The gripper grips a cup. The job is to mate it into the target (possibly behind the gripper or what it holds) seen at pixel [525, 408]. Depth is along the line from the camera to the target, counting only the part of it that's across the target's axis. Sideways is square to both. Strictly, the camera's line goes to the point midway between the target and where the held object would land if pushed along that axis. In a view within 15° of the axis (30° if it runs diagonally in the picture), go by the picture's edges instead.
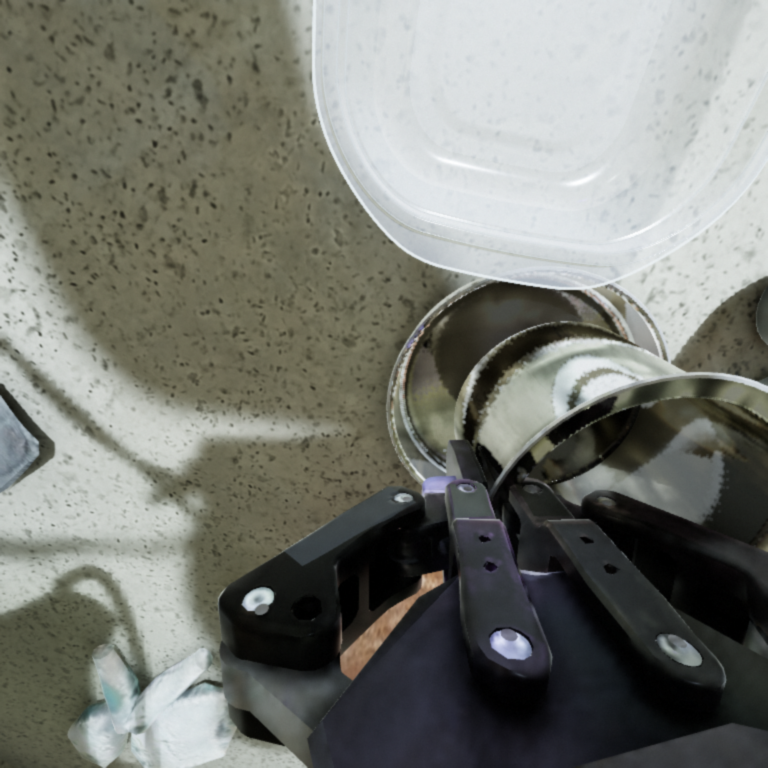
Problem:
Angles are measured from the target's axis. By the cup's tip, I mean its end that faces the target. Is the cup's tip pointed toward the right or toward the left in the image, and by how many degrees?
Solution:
Toward the left, 3°

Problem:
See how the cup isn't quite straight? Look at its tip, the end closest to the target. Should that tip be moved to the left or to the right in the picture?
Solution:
Right

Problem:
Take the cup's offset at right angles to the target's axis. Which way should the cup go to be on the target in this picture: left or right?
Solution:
left

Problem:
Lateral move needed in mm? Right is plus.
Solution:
-8.0 mm

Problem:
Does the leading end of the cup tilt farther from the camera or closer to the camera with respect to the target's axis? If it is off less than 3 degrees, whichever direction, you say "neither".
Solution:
neither

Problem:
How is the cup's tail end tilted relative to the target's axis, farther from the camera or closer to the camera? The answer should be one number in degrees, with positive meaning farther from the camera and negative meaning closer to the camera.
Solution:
2

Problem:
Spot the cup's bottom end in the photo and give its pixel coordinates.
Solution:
(546, 409)

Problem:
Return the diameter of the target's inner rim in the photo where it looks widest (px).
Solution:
278 px

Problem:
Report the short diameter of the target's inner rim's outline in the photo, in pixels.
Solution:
231 px

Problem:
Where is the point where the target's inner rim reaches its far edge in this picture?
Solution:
(581, 497)

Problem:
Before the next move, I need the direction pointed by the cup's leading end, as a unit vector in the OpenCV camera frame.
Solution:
[-0.05, -0.43, 0.90]

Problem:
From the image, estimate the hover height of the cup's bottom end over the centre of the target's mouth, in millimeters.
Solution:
8.3 mm

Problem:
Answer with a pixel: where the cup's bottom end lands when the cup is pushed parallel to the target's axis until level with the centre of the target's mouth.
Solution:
(540, 401)
